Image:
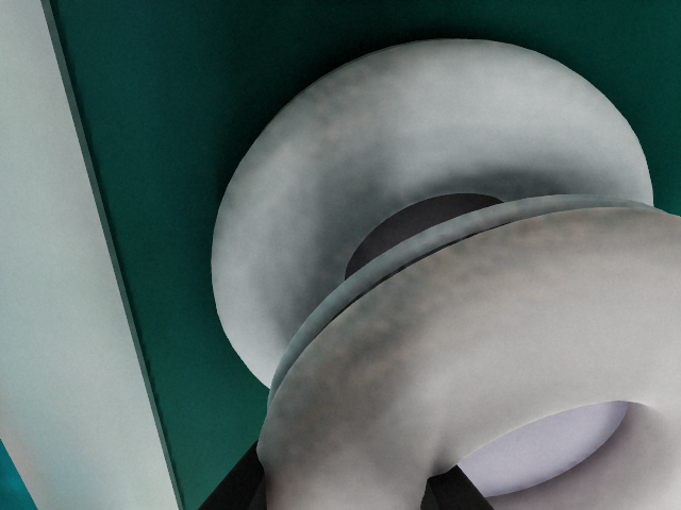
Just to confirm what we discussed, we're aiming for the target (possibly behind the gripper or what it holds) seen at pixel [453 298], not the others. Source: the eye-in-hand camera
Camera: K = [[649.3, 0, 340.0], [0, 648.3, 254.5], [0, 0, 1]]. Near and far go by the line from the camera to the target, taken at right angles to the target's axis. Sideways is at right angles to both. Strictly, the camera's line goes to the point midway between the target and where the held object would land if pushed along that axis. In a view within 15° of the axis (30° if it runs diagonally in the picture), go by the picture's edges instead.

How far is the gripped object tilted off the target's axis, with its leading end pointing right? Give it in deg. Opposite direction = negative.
1
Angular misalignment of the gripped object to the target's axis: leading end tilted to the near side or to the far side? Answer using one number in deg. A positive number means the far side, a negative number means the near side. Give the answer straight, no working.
0
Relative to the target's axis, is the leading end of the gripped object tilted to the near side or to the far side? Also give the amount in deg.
0°
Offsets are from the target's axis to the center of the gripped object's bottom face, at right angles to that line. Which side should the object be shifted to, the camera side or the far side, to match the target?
The camera side, 8 mm.
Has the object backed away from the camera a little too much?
Yes
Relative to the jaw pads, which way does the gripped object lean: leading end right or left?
Left
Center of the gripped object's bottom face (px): (496, 385)
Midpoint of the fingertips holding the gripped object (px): (345, 463)
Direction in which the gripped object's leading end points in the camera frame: [-0.19, -0.62, 0.77]
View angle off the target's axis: 47°
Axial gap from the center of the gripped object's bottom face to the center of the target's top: 18 mm
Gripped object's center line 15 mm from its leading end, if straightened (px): (529, 450)
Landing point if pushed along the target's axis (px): (464, 320)
